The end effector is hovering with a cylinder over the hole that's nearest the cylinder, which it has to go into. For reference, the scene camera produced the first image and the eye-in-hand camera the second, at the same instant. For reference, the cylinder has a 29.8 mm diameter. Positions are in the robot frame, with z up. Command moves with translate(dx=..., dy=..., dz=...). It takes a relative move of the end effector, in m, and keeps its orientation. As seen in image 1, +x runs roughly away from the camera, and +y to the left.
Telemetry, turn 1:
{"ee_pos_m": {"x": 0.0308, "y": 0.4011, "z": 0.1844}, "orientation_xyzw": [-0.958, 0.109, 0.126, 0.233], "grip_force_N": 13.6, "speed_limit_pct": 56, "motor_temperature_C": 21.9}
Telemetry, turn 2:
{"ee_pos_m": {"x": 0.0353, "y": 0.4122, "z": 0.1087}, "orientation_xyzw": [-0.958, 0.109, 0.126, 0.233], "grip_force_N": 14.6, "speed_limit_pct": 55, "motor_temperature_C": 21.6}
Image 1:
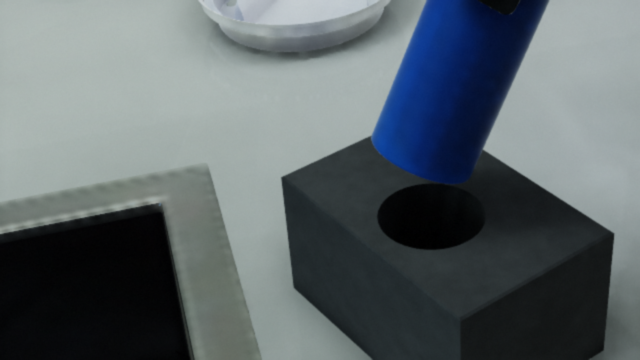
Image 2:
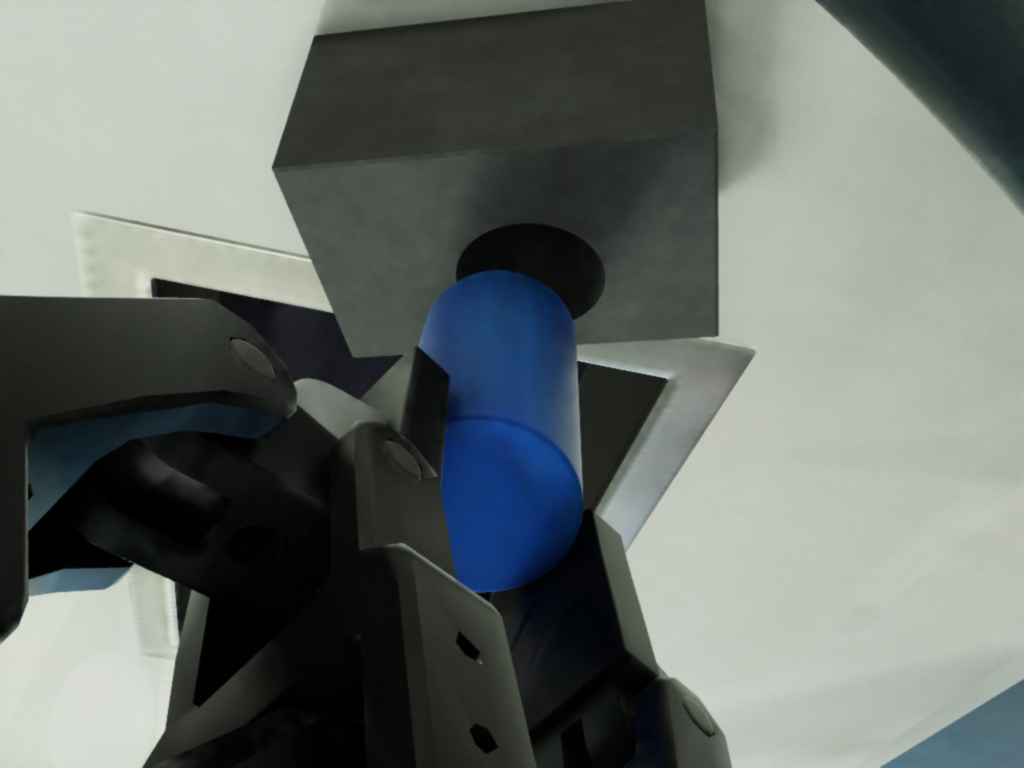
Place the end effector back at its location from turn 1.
translate(dx=-0.0045, dy=-0.0111, dz=0.0757)
